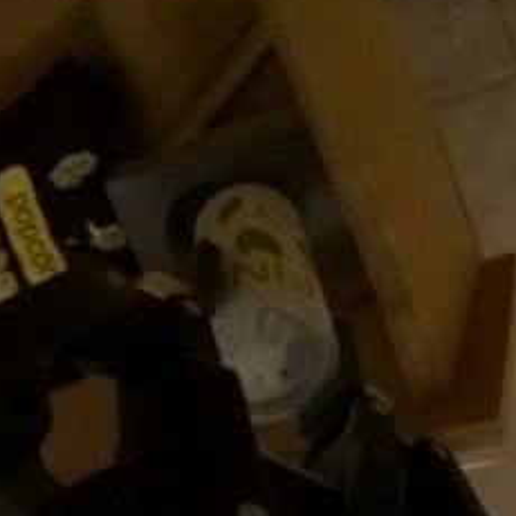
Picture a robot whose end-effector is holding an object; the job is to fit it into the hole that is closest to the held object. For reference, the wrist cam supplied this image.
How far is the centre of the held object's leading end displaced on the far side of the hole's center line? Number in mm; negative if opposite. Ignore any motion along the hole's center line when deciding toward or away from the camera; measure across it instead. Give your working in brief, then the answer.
Leading end at (248, 232), hole at (219, 233)
Gap along the axis ≈ 9.6 mm
Pushed straight in, it lands at (249, 221)
Its miss has a component of 16.6 px toward the camera
Scale that way ≈ 2.24 px/mm
Offset = 16.6 / 2.24 = 7.4 mm
So: -7.4

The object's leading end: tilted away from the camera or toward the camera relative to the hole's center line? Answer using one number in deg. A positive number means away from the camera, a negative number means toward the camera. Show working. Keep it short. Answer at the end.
If it were straight, the object would be seen about 26° from end-on
It's seen about 22° from end-on
Its back end leans 26 - 22 = 4° toward the camera, so its leading end points away from the camera
So: 4

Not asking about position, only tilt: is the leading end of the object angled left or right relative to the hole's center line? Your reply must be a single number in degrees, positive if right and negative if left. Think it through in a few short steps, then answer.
Leading end at (248, 232)
50 mm back along its center line: (254, 290)
If it were straight, that would be at (239, 299)
The difference has a component of 13.6 px right
At about 3.15 px/mm, that's 13.6 / 3.15 = 4.3 mm
Its back end leans asin(4.3 / 50) = 5° that way, so its leading end points left
So: -5

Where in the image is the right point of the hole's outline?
(273, 242)

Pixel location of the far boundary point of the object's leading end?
(239, 277)

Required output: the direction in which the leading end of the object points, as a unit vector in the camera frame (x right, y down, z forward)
[-0.02, -0.38, 0.93]

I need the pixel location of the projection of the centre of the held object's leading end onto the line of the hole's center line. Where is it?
(216, 243)
